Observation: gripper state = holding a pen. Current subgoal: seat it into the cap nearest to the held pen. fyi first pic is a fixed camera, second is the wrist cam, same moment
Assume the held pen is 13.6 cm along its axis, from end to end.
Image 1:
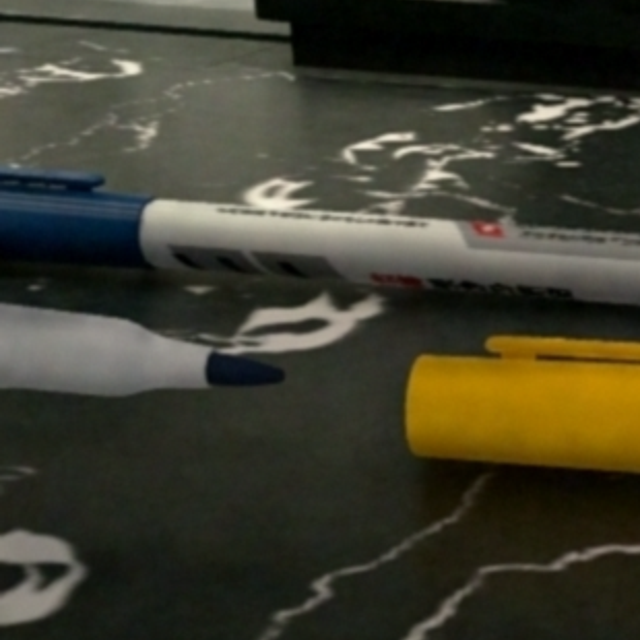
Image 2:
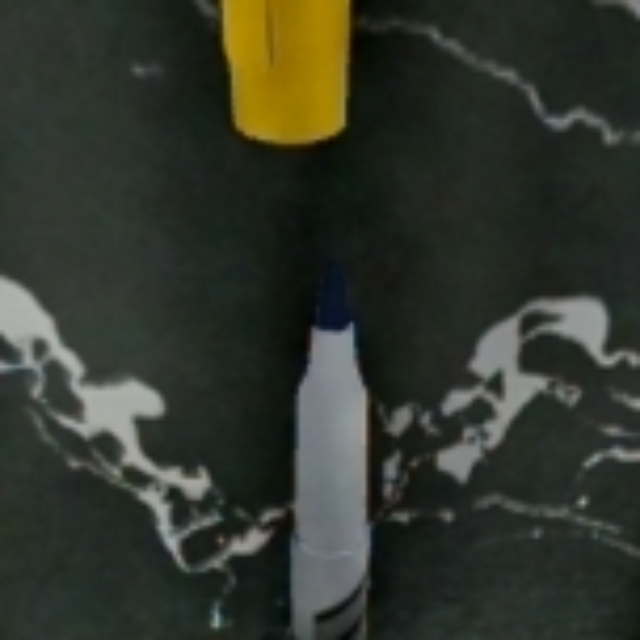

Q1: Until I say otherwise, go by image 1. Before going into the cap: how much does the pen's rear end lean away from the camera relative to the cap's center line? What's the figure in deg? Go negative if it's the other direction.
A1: -1
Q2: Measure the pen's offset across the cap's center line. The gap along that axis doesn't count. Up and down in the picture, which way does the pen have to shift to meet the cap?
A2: Down
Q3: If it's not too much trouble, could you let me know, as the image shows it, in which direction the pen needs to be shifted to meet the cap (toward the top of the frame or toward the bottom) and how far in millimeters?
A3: Toward the bottom of the frame, 2.2 mm
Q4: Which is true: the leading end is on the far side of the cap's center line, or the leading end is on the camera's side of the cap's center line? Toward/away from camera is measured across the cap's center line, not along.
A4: Camera's side
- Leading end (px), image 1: (285, 376)
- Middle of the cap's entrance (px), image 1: (419, 405)
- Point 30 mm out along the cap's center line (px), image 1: (138, 389)
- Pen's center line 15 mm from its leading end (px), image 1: (138, 360)
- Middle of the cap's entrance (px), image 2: (290, 121)
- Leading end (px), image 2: (334, 258)
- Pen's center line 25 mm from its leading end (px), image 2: (331, 455)
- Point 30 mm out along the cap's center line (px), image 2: (295, 376)
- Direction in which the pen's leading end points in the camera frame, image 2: [0.02, -0.76, -0.64]
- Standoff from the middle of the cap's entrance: 12.3 mm
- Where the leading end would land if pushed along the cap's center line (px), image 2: (335, 139)
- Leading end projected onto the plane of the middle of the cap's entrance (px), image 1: (405, 383)
